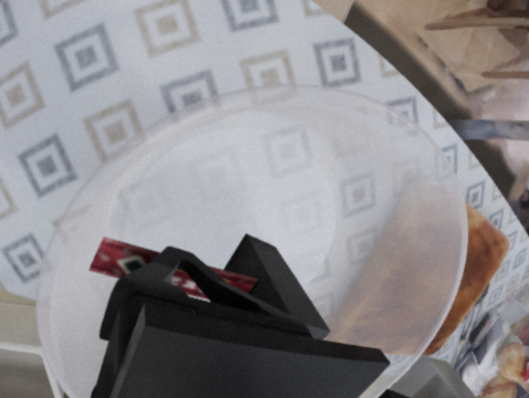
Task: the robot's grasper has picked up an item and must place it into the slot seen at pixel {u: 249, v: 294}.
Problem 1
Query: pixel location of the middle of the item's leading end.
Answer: (247, 293)

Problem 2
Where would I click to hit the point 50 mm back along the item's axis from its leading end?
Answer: (165, 273)

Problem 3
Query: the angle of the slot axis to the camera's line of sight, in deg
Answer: 60°

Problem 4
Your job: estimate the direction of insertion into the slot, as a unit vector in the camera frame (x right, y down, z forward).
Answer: [0.82, 0.34, 0.45]

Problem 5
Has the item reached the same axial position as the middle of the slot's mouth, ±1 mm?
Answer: no

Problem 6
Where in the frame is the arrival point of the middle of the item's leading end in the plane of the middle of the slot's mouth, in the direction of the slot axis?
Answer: (258, 296)

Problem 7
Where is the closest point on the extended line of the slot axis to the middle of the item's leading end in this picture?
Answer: (238, 290)

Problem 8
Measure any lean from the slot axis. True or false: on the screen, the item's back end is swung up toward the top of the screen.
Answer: False

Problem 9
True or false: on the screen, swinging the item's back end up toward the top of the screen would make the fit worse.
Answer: False

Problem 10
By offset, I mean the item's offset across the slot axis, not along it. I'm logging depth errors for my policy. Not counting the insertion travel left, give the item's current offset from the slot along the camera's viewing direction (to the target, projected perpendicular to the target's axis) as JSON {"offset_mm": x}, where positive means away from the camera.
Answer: {"offset_mm": -10.9}

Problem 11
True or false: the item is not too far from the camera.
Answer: True

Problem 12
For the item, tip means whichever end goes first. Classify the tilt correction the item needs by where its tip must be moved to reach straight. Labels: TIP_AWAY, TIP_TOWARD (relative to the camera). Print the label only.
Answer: TIP_TOWARD

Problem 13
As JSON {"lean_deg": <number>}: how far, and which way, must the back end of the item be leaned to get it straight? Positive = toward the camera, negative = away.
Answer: {"lean_deg": -2}
